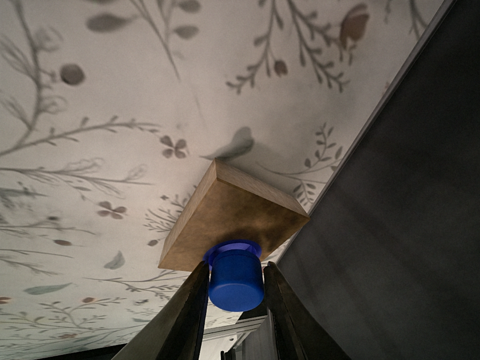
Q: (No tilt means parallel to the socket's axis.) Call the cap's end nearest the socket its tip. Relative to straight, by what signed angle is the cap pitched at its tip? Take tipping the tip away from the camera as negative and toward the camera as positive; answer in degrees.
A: -11°
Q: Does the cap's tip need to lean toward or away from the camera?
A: It needs to lean toward the camera.
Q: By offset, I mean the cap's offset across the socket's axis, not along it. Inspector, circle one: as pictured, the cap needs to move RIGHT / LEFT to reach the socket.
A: Left
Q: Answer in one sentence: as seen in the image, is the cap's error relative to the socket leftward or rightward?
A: Its error is rightward.
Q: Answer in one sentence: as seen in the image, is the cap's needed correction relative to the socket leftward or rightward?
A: Its needed correction is leftward.
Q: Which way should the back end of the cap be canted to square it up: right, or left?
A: It should be canted right.
